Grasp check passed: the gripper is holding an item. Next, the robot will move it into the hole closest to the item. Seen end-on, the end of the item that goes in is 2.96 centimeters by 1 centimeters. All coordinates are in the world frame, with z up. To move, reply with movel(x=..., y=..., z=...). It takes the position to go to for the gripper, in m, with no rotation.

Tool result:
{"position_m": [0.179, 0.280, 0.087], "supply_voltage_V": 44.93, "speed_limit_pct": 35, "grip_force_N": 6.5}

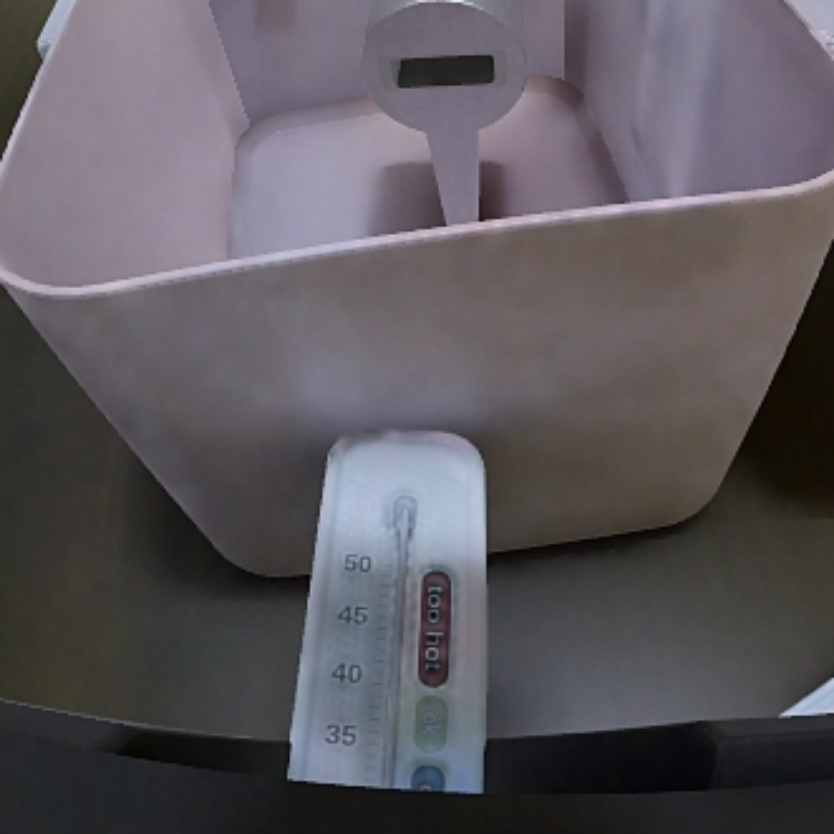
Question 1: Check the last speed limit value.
35%
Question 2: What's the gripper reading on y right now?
0.280
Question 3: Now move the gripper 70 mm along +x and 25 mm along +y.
movel(x=0.249, y=0.305, z=0.087)
